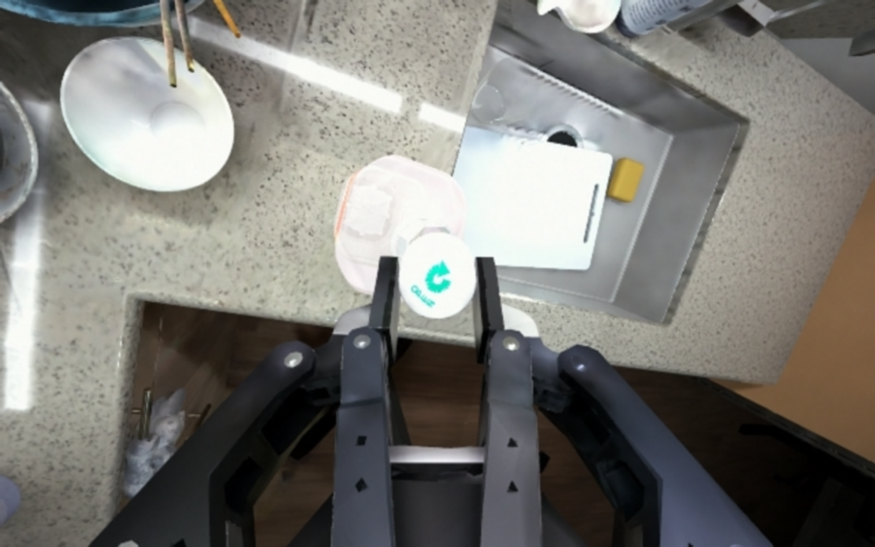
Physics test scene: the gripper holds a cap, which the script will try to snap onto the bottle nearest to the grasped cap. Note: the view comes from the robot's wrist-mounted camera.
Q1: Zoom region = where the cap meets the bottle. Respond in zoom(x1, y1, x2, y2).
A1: zoom(360, 180, 500, 320)
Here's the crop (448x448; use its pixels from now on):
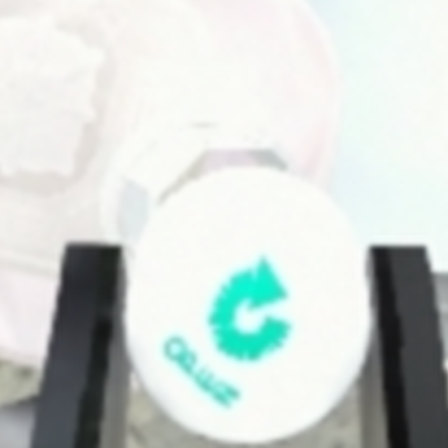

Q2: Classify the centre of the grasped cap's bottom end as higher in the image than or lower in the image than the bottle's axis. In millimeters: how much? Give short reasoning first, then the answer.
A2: Leading end at (248, 285), bottle at (236, 228)
Gap along the axis ≈ 7.8 mm
Pushed straight on, it lands at (233, 273)
Its miss has a component of 45.0 px down in the image
Scale that way ≈ 6.73 px/mm
Offset = 45.0 / 6.73 = 6.7 mm
=> 6.7 mm lower

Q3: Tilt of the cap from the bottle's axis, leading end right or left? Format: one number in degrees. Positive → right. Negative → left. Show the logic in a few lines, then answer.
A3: Leading end at (248, 285)
20 mm back along its center line: (250, 322)
If it were straight, that would be at (296, 322)
The difference has a component of 44.2 px left
At about 7.76 px/mm, that's 44.2 / 7.76 = 5.7 mm
Its rear end leans asin(5.7 / 20) = 17° that way, so its leading end points right
=> 17
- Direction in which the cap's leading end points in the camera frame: [-0.01, -0.24, 0.97]
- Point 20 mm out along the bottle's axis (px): (280, 255)
